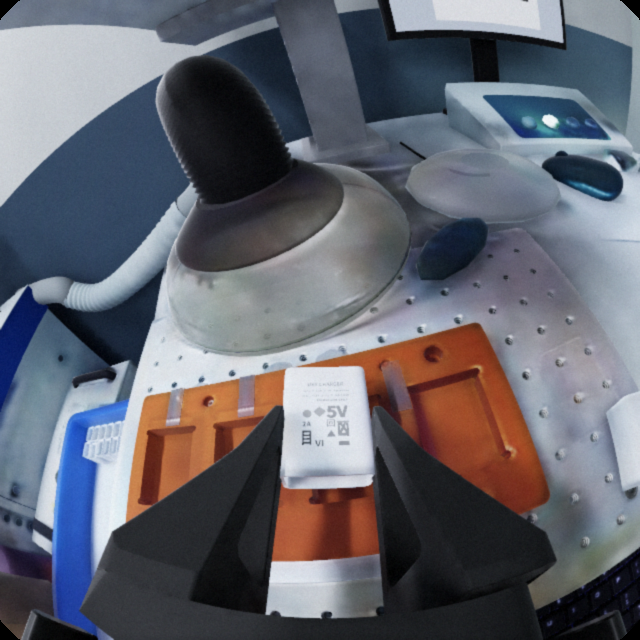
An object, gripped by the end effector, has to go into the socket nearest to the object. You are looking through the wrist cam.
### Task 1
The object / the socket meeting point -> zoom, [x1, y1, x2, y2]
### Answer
[220, 320, 440, 540]
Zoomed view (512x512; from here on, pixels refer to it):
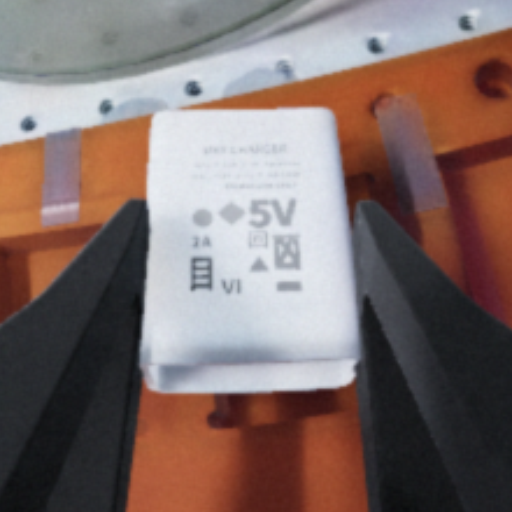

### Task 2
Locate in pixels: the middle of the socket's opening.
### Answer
[294, 298]

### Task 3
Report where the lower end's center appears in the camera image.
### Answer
[245, 273]

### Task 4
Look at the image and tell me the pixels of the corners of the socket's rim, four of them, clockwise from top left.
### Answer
[190, 207], [371, 169], [418, 397], [207, 431]

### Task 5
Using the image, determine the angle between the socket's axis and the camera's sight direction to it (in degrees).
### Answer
18

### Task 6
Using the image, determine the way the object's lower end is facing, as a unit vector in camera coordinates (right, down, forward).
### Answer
[0.00, 0.68, 0.74]

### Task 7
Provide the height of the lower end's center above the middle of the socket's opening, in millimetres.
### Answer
6.2

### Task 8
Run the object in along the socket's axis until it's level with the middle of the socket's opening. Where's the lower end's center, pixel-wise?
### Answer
[253, 283]

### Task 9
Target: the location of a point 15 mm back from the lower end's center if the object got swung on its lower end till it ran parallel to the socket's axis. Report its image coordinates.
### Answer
[224, 247]

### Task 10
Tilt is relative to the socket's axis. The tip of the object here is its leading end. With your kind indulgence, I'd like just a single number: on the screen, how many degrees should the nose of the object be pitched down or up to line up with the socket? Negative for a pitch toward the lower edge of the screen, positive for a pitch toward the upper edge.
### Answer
+2°

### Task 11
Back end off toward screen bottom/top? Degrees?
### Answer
Toward screen top, 2°

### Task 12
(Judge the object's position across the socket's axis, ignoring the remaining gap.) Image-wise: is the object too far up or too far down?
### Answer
Too far up

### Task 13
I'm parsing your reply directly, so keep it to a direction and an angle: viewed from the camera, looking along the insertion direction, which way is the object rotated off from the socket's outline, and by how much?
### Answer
clockwise 4°

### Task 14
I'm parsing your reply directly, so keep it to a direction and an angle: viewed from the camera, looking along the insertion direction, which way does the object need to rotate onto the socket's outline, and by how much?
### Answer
counterclockwise 4°

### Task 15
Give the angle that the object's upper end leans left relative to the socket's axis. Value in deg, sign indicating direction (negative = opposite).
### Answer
-15

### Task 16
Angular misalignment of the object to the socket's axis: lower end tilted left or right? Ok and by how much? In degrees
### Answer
15° left

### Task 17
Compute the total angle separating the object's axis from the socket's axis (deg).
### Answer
15
